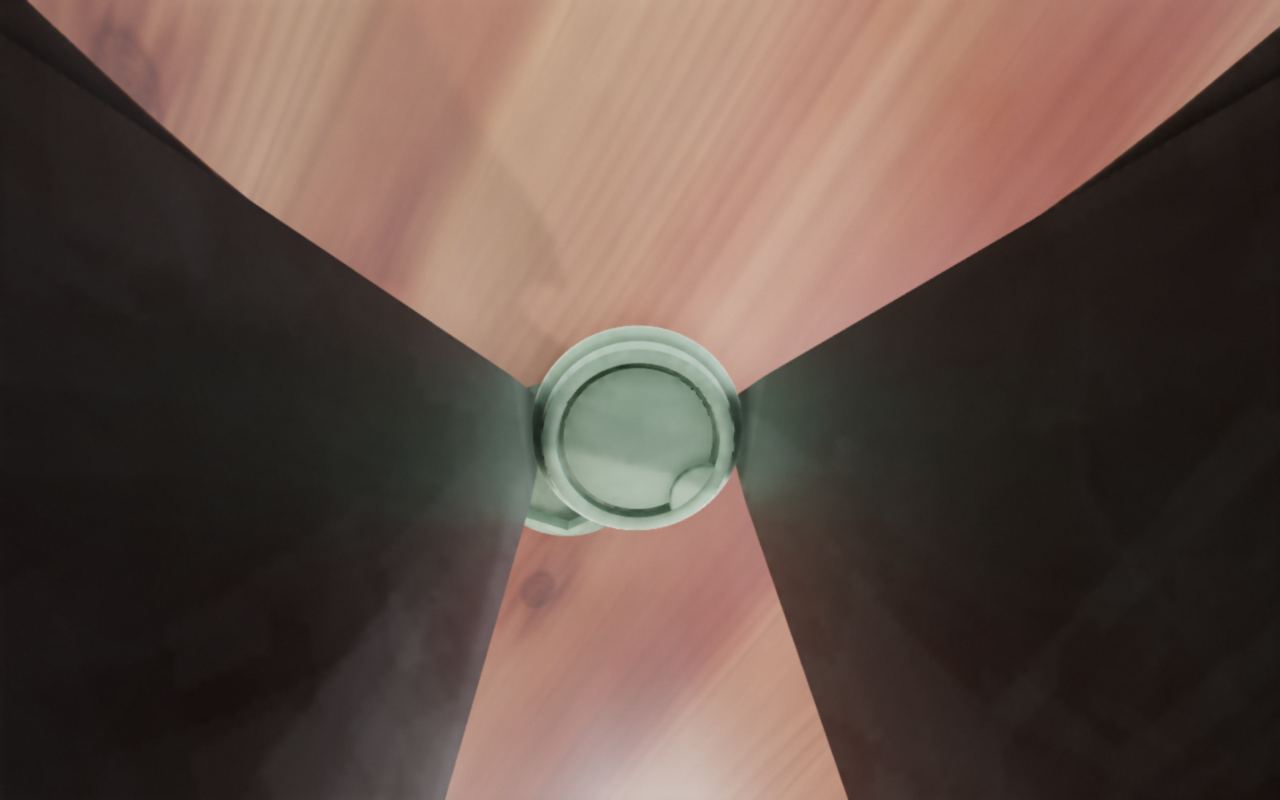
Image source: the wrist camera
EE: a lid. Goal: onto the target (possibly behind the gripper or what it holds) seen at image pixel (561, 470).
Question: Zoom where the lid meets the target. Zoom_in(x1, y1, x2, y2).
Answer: zoom_in(450, 90, 910, 550)
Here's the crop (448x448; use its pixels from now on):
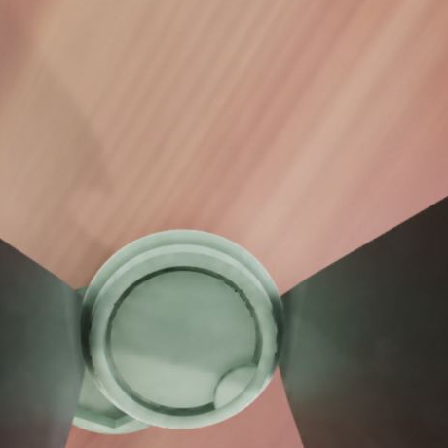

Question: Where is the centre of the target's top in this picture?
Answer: [108, 370]

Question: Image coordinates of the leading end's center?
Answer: [182, 330]

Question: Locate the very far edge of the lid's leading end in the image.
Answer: [163, 421]

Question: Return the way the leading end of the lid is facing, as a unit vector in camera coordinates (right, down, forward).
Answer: [-0.03, -0.26, 0.97]

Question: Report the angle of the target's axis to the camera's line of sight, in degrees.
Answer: 25°

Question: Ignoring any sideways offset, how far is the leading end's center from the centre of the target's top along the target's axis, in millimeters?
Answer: 13.9 mm

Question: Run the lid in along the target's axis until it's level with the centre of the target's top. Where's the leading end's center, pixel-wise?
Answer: [182, 307]

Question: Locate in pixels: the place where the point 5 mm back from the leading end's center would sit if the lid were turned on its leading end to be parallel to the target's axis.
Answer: [182, 340]

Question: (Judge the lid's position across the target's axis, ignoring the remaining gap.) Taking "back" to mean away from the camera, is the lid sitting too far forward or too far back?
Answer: too far forward

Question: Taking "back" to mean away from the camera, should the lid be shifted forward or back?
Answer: back

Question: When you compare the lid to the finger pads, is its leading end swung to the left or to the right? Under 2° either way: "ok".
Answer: ok
